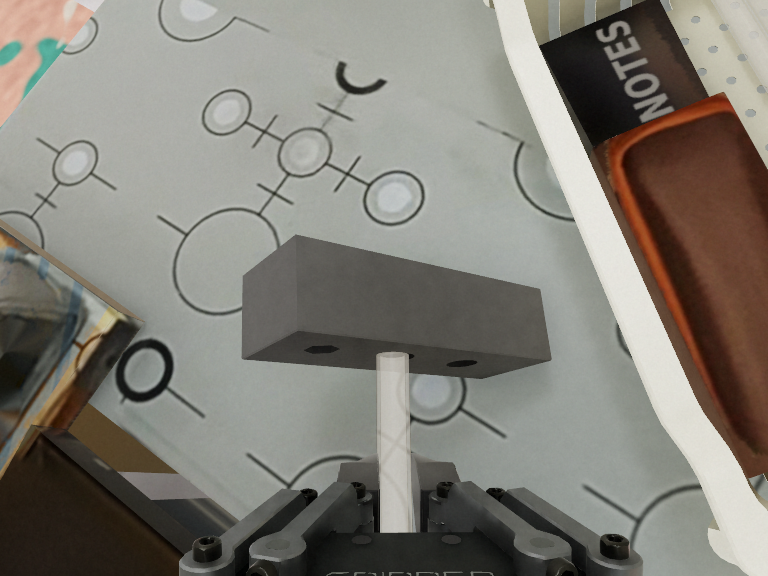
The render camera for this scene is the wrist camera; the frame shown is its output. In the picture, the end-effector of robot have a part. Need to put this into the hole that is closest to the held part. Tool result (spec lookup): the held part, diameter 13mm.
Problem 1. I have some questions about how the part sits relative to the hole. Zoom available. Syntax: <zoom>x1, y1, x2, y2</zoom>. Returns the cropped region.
<zoom>320, 290, 480, 450</zoom>
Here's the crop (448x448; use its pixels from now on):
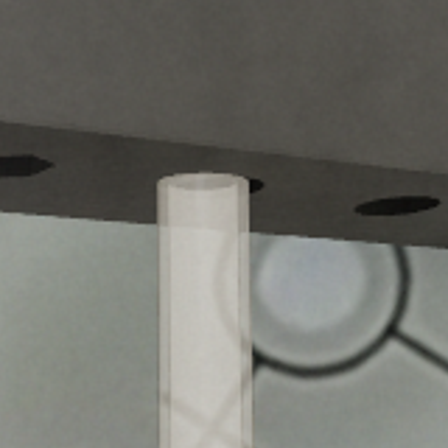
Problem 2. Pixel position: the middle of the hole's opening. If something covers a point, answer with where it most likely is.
(217, 188)
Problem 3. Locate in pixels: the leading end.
(202, 182)
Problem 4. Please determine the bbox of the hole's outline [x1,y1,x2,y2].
[170, 177, 264, 199]
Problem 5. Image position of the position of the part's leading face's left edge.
(157, 183)
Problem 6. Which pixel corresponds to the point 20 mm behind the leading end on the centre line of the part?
(204, 324)
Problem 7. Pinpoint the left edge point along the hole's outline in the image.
(169, 191)
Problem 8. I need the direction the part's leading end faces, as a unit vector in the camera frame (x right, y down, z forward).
[-0.01, -0.95, 0.32]
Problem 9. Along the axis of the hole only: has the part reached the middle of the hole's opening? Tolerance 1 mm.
Yes
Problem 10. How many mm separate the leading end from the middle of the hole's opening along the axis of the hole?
0.5 mm
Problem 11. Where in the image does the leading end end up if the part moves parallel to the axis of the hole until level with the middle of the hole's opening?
(202, 179)
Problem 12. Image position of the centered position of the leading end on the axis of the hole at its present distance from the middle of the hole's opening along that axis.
(218, 191)
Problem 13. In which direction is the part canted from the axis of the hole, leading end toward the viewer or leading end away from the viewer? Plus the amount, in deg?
Toward, 1°
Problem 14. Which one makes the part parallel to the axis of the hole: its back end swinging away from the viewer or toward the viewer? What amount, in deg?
Toward, 1°
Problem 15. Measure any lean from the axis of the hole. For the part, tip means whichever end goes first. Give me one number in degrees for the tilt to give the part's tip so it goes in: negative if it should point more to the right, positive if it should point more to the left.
+3°
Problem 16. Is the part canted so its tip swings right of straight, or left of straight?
Right
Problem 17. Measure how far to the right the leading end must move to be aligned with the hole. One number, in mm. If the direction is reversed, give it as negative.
2.1
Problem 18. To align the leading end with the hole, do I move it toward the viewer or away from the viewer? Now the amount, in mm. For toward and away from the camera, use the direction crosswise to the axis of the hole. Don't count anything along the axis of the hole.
Away, 6.6 mm
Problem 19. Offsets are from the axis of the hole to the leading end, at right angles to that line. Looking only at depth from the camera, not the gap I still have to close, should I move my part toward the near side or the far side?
Toward the far side.
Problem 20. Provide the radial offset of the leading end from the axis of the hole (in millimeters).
6.9 mm
